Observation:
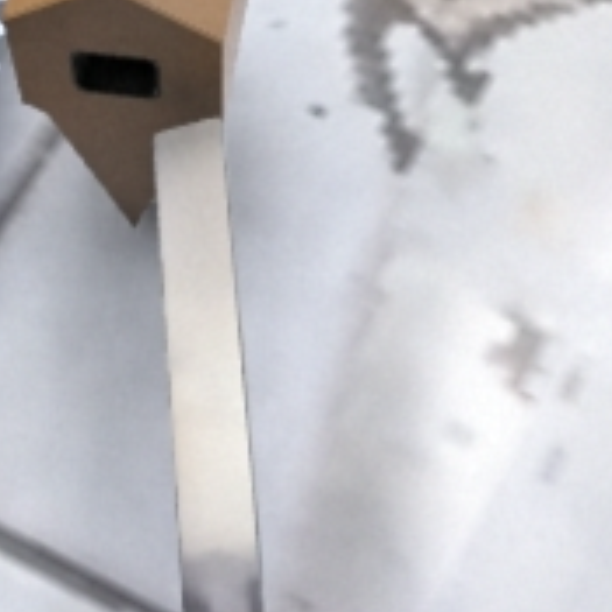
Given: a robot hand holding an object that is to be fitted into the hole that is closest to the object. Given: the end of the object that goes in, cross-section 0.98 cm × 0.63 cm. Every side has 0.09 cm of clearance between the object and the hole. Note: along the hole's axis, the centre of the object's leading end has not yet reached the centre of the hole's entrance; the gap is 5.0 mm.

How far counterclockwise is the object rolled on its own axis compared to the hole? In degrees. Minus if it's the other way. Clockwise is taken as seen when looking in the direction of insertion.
8

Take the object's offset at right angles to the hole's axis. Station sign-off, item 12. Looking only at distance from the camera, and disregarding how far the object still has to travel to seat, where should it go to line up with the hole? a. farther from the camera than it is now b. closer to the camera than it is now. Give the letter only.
b

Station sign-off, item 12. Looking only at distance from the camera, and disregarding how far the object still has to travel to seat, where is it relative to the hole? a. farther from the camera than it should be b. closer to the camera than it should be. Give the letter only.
a

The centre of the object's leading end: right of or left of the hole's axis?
Right

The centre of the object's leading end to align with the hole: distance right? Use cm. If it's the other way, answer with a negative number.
-1.17

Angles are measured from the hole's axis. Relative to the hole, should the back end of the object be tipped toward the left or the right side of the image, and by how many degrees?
Toward the left side, 13 degrees

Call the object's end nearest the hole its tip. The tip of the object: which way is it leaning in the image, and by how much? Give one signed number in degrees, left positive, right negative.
13°

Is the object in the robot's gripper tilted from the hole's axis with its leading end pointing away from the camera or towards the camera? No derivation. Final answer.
Away

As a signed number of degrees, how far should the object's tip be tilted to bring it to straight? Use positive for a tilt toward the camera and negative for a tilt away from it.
+6°
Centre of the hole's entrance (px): (115, 75)
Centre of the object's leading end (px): (189, 137)
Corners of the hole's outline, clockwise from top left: (71, 51), (155, 60), (158, 99), (77, 89)
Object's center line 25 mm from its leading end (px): (201, 290)
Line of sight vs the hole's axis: 53°
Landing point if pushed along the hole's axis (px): (195, 107)
